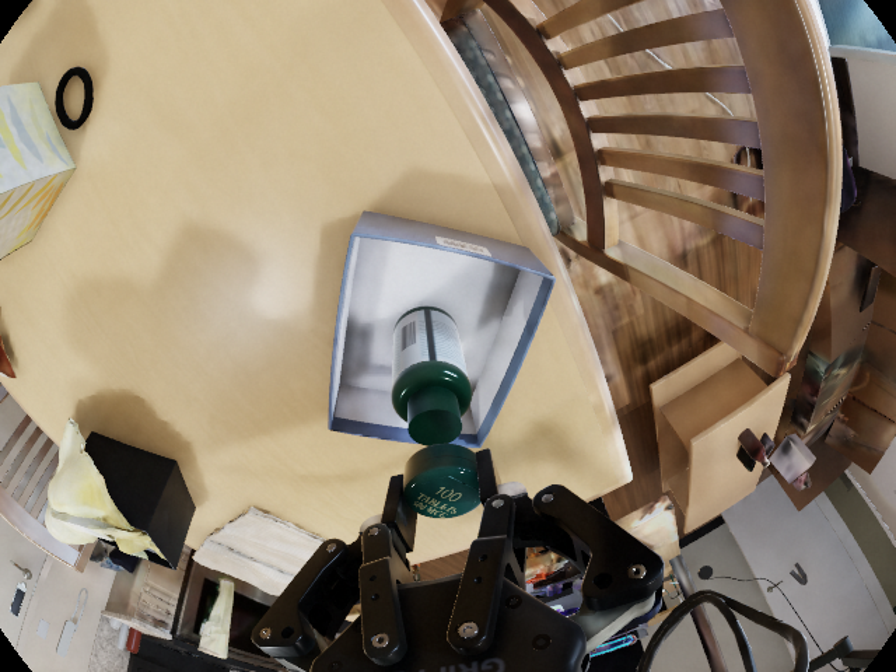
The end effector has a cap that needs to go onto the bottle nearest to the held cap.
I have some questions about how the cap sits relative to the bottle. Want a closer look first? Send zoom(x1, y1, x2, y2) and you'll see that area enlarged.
zoom(340, 360, 520, 540)
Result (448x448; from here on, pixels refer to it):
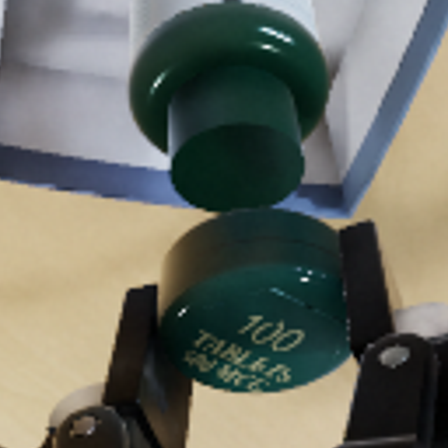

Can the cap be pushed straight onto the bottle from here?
Not yet. Swing the cap's tail end 5° away from the camera, pivoting on its leading end. Move the cap 1.7 mm left and 0.9 mm away from the camera. Then slide it straight on.
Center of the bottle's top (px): [237, 171]
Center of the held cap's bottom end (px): [256, 273]
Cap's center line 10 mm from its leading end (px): [260, 310]
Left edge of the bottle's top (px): [169, 178]
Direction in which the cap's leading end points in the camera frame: [-0.09, -0.46, 0.89]
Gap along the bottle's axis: 30.3 mm
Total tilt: 5°
